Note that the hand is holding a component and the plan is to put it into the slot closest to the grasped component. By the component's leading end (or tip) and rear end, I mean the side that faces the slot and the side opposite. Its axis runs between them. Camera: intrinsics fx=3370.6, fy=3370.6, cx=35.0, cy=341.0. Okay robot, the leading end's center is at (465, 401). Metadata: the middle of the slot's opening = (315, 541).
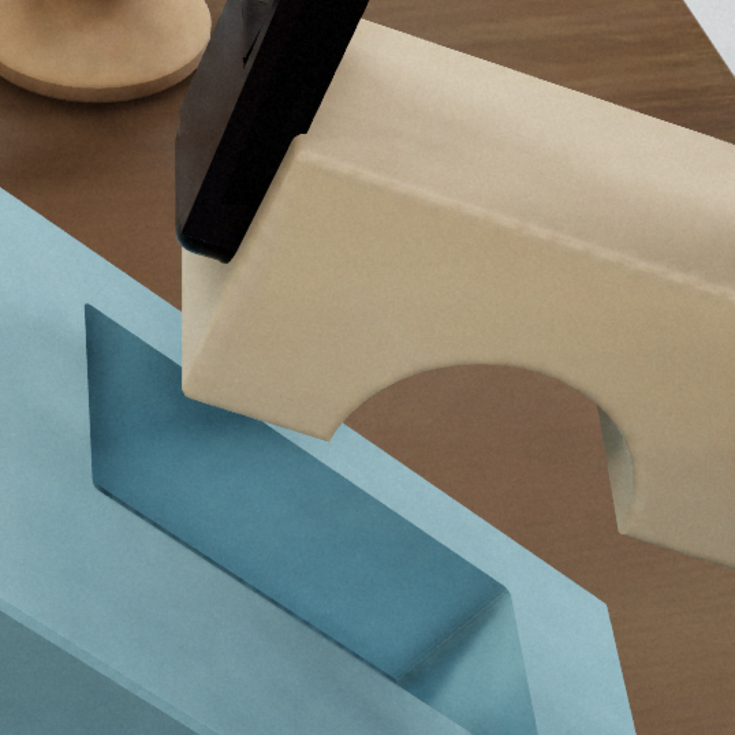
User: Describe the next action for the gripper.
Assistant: Swing the component's rear end 17 deg down in the image and 11 deg away from the camera, pivoting on its leading end. Turn it 3 deg counterclockwise, as seen from its rear end. Shift the component 0.9 mm down in the image and 1.2 mm away from the camera. Then guide it straight in.
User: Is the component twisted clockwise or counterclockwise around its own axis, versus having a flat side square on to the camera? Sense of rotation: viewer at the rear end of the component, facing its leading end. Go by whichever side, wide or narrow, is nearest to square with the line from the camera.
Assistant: counterclockwise
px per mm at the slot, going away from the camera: 4.2
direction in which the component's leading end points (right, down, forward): [-0.34, 0.76, 0.55]
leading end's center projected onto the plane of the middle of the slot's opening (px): (306, 538)
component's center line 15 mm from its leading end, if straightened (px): (574, 307)
